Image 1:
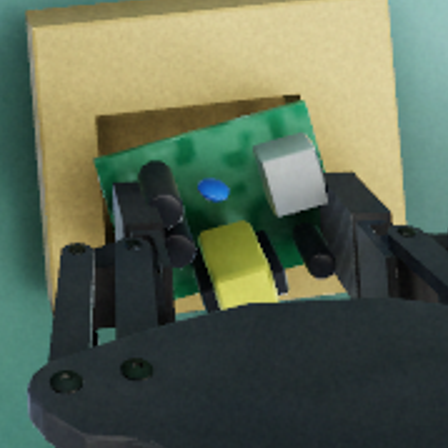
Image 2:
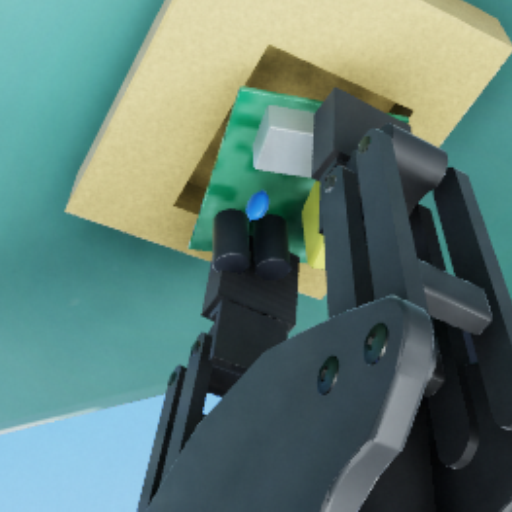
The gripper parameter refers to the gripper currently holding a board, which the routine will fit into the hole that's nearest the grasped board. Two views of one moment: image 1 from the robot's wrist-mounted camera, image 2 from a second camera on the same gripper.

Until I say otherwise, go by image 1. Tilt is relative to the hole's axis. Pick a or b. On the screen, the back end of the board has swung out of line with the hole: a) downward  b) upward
a
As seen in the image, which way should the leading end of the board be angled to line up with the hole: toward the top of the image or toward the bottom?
bottom
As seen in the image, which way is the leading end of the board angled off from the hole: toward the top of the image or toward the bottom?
top
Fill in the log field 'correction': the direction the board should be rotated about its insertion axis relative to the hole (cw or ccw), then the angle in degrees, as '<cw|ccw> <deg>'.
cw 12
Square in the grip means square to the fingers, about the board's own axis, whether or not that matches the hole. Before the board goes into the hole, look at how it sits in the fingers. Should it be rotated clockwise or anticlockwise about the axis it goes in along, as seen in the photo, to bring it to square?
It should be rotated clockwise.
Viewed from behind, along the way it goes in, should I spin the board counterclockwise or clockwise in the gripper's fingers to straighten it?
clockwise
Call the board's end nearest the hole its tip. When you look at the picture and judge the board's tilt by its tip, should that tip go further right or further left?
The tip should go further left.
